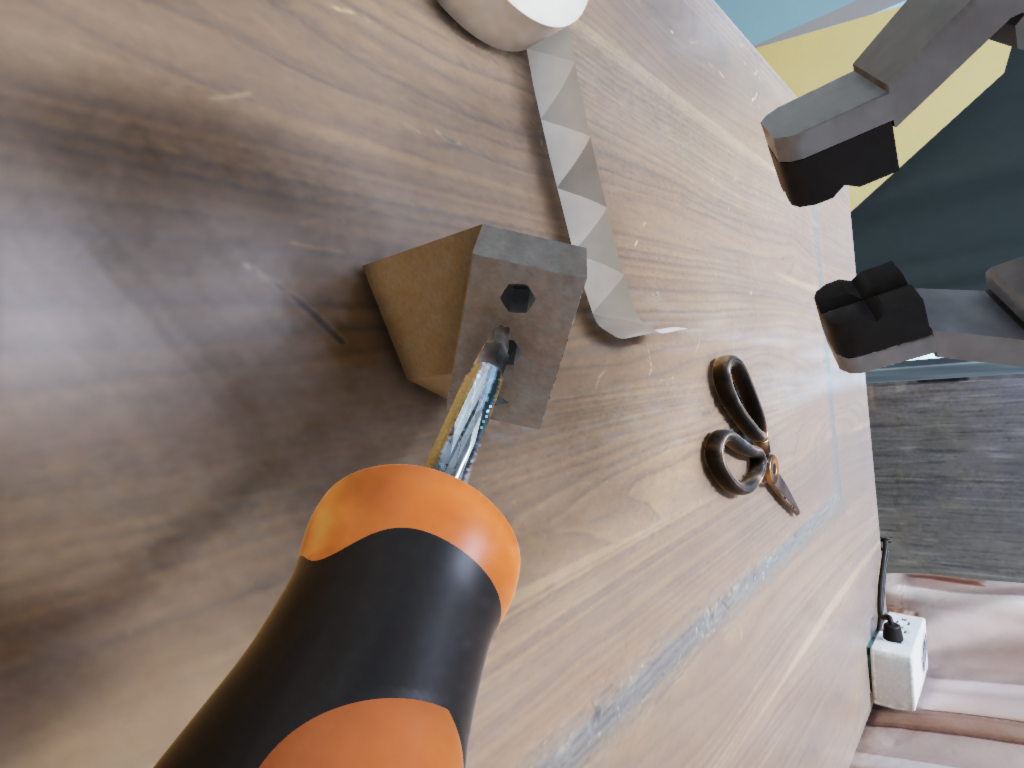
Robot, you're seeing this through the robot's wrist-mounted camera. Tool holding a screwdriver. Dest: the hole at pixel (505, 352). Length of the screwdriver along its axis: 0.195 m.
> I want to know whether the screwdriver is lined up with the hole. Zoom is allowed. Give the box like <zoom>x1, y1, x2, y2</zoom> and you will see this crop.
<zoom>390, 250, 570, 430</zoom>
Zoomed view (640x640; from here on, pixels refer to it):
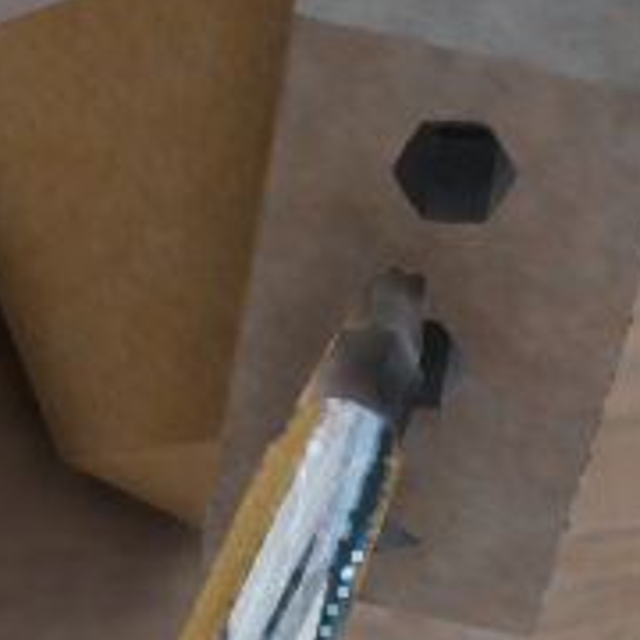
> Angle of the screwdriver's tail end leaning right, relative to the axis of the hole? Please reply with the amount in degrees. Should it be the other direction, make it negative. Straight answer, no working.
-5
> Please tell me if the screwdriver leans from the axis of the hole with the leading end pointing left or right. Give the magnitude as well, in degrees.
Right, 5°
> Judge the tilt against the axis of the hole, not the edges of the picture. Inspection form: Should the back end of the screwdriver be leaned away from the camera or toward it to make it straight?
The back end should be leaned 3° away from the camera.
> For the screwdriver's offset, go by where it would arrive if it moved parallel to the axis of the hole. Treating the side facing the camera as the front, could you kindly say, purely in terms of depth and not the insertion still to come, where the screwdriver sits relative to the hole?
In front of it
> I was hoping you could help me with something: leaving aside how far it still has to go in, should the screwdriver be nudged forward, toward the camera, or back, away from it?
back
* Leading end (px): (405, 280)
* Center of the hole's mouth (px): (409, 363)
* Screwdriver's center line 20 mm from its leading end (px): (352, 418)
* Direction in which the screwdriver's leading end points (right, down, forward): [0.17, -0.53, 0.83]
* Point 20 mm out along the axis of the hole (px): (380, 520)
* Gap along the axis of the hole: 0.4 cm
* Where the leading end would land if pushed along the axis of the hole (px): (411, 251)
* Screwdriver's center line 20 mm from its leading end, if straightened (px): (373, 438)
